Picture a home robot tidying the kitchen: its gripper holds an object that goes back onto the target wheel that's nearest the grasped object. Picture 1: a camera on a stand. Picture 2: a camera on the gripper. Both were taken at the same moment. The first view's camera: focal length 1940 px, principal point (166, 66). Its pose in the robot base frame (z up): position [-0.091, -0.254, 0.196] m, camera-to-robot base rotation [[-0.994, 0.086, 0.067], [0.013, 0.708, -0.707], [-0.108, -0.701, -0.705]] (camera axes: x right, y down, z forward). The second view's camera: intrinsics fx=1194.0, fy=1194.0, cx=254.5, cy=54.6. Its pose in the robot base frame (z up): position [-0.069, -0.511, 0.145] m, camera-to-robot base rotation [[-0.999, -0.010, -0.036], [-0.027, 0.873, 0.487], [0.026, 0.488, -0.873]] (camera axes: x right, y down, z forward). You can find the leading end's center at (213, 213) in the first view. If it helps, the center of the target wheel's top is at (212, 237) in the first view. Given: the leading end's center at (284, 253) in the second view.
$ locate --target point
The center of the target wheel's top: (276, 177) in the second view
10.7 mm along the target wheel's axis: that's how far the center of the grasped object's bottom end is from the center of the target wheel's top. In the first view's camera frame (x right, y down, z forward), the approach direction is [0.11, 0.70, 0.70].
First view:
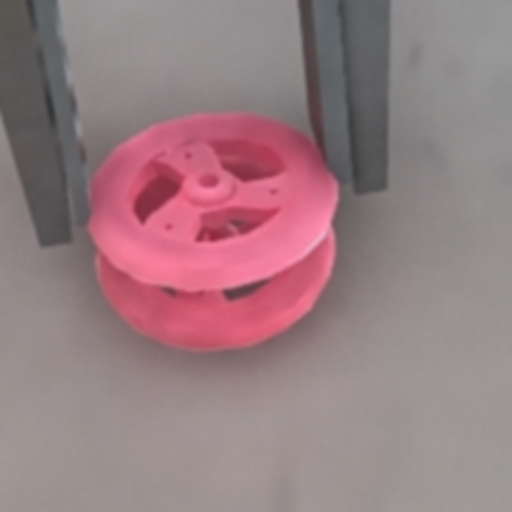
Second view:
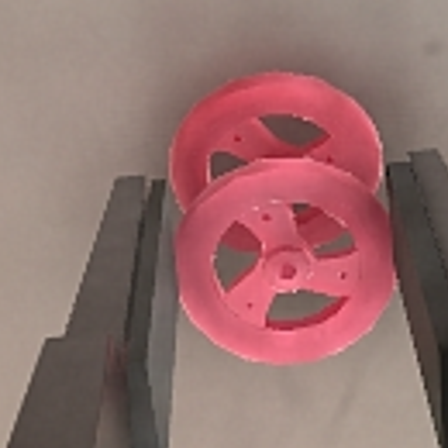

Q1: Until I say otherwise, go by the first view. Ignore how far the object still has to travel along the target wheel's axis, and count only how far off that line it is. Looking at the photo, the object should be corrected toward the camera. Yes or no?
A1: No
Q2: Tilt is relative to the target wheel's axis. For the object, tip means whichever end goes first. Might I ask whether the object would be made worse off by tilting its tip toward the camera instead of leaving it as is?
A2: Yes
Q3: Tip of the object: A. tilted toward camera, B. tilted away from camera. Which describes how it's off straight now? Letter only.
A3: A
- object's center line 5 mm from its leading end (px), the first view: (208, 181)
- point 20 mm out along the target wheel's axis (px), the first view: (197, 132)
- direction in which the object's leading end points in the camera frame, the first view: [0.12, 0.81, 0.58]
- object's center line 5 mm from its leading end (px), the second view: (286, 272)
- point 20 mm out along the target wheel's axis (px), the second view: (283, 268)
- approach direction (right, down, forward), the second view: [-0.03, -0.49, 0.87]
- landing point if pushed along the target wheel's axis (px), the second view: (281, 206)
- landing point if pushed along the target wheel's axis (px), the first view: (220, 268)
